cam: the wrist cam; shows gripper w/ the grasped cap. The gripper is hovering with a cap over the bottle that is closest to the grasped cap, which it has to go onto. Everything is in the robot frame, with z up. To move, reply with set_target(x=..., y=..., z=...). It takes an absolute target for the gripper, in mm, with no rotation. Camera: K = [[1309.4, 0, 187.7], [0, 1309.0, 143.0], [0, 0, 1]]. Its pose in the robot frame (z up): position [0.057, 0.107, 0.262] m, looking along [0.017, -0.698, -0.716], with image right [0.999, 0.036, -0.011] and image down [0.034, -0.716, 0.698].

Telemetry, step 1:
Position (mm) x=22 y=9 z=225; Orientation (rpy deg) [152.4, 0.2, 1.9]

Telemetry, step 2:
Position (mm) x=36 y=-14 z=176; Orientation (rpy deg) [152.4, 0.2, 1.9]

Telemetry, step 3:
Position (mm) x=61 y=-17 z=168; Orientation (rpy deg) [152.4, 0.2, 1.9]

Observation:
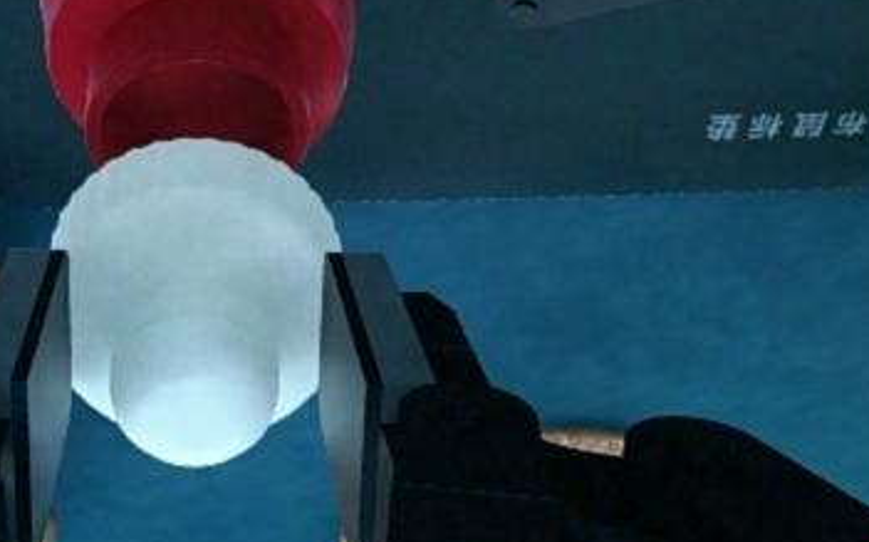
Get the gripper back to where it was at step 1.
set_target(x=22, y=9, z=225)

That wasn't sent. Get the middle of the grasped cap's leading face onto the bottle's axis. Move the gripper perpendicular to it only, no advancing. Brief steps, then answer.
Now at x=61 y=-17 z=168
Move by x=0 y=12 z=0
x: 61 + 0 = 61
y: -17 + 12 = -5
z: 168 + 0 = 168
So: set_target(x=61, y=-5, z=168)
